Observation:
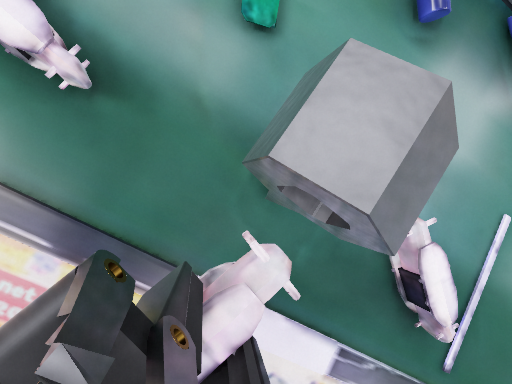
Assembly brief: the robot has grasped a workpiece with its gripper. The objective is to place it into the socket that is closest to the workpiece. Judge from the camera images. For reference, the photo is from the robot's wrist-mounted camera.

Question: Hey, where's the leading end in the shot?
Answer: (283, 252)

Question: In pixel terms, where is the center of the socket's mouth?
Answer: (311, 206)

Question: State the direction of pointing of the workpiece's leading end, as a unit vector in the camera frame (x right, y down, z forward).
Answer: [0.77, -0.63, 0.11]

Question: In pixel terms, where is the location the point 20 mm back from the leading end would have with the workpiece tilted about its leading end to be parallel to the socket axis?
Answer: (256, 292)

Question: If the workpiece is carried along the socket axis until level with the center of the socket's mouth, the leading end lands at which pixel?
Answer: (312, 207)

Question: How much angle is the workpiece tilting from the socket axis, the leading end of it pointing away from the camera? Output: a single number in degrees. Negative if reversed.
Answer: +1

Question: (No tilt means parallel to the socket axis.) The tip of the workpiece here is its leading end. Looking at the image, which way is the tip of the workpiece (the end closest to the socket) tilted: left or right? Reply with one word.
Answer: right

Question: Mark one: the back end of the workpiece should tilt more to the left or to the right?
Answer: right

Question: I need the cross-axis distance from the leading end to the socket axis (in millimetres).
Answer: 0.6
